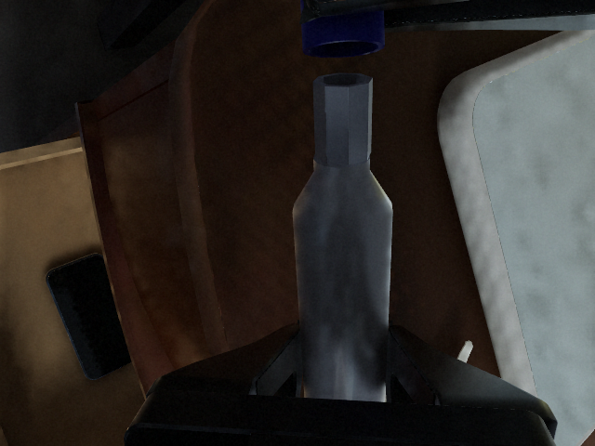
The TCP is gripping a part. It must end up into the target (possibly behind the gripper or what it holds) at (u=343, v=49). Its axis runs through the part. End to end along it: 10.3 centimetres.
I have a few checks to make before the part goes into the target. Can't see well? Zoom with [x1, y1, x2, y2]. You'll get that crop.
[150, 0, 470, 320]
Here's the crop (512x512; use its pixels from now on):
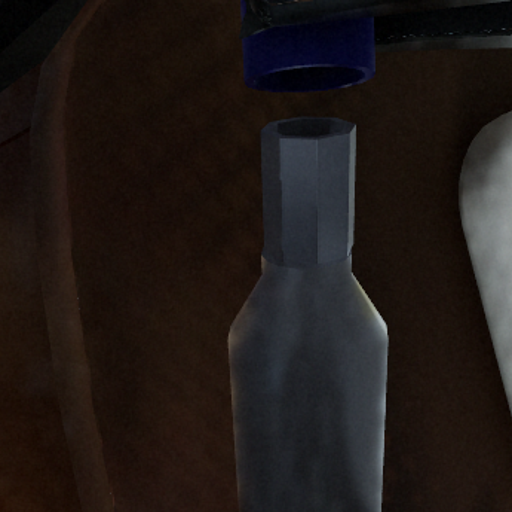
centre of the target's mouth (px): (309, 78)
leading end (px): (308, 127)
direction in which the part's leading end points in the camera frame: [-0.05, -0.87, -0.48]
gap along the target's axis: 6 mm
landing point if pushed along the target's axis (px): (307, 85)
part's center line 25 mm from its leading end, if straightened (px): (313, 302)
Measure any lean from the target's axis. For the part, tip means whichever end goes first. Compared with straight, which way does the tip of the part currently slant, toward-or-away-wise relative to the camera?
Toward the camera
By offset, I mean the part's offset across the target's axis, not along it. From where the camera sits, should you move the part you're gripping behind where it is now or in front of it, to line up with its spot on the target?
In front
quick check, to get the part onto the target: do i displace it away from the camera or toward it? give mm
toward the camera, 5 mm
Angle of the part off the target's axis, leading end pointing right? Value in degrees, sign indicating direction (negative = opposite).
1
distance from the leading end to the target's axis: 5 mm
